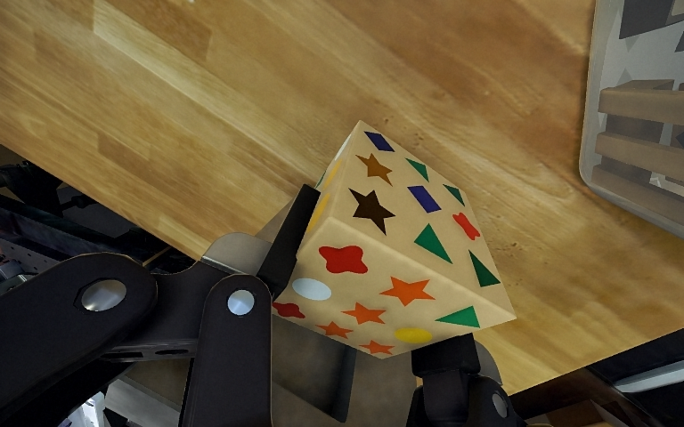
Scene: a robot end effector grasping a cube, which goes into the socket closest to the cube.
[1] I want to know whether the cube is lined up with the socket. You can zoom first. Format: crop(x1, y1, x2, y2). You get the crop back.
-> crop(120, 27, 520, 427)
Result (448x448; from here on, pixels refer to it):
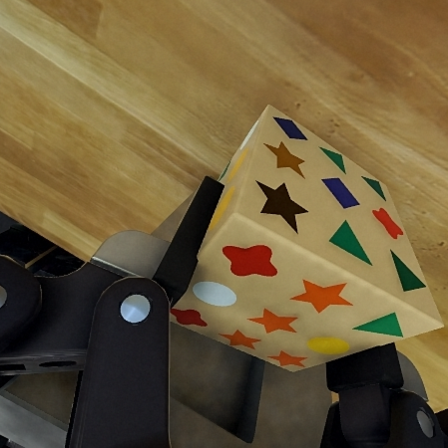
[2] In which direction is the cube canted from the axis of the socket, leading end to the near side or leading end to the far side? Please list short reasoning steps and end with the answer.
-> If it were straight, the cube would be seen about 51° from end-on
It's seen about 39° from end-on
Its tail end leans 51 - 39 = 12° to the near side, so its leading end points to the far side
Answer: far side
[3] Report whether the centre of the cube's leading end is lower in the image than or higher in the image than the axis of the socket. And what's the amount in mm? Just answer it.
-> 2.7 mm higher
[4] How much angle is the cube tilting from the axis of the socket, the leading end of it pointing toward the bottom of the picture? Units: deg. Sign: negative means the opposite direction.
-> -3
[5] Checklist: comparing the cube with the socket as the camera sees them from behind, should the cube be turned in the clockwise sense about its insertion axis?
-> Yes
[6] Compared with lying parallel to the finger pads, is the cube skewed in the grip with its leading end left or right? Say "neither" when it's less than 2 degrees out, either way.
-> neither
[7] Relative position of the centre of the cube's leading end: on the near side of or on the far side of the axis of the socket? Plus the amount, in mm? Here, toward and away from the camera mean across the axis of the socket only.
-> 11.6 mm to the far side
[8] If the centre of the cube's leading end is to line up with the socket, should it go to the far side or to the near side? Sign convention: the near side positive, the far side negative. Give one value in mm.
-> 11.6
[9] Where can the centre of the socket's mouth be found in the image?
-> (207, 319)
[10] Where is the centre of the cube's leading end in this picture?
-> (241, 277)
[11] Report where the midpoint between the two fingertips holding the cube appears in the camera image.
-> (282, 233)
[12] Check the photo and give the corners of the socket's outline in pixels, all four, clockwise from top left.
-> (178, 237), (273, 303), (253, 447), (89, 347)
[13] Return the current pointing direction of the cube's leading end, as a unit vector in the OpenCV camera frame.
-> [-0.50, 0.59, 0.63]
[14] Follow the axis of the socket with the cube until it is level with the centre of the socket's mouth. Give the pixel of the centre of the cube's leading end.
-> (218, 299)
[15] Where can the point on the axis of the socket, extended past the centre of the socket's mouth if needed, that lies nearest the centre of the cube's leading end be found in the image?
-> (232, 295)
